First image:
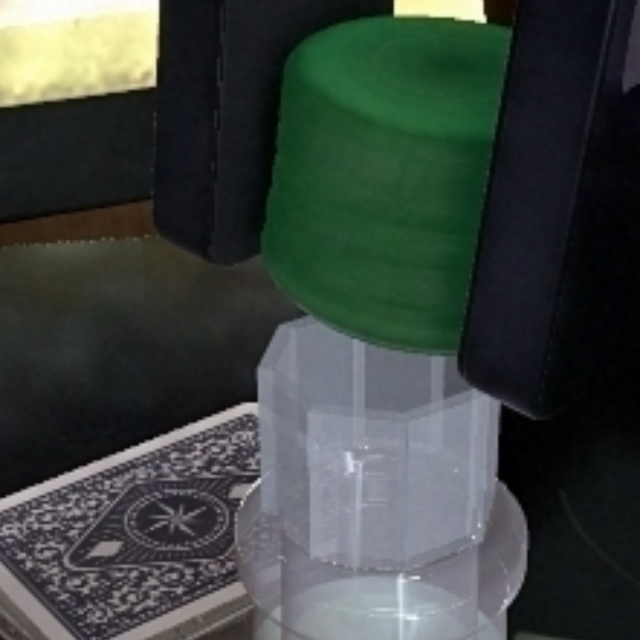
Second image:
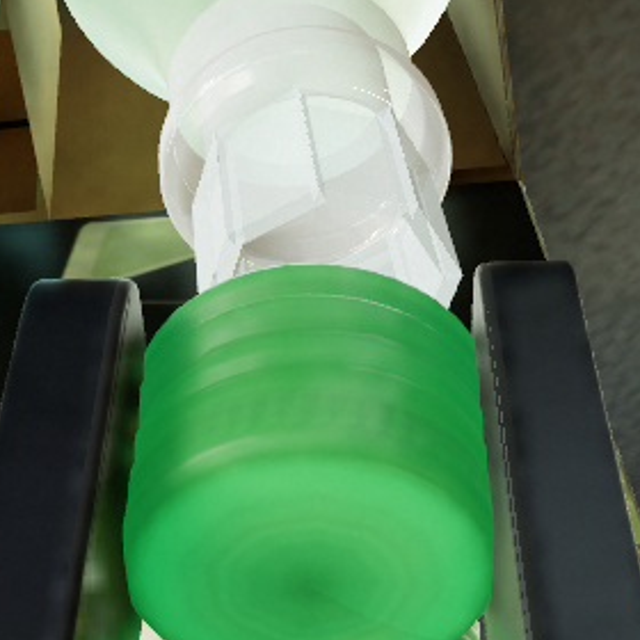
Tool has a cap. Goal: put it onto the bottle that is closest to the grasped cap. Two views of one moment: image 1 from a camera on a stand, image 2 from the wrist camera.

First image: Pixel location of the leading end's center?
(418, 280)
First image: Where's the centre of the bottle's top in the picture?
(381, 358)
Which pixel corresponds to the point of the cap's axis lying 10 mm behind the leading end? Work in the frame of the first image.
(436, 167)
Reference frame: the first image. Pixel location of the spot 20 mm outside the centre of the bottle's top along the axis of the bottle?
(383, 130)
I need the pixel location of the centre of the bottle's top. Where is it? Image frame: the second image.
(330, 295)
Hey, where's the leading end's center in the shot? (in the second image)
(313, 379)
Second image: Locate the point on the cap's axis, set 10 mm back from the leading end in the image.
(312, 484)
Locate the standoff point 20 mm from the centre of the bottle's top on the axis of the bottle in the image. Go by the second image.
(367, 487)
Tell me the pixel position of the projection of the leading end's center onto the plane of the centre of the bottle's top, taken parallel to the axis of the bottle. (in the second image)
(303, 317)
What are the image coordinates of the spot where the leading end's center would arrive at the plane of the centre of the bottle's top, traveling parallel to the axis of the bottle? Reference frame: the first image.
(417, 357)
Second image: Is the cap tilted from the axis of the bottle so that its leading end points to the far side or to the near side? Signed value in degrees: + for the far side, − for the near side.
-2
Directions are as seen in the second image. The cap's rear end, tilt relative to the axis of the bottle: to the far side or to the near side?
Far side
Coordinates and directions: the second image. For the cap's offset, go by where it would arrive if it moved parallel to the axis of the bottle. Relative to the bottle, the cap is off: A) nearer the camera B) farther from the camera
B
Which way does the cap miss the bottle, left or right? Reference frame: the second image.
left
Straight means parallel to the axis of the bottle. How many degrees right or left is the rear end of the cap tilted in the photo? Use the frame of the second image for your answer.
7° left.
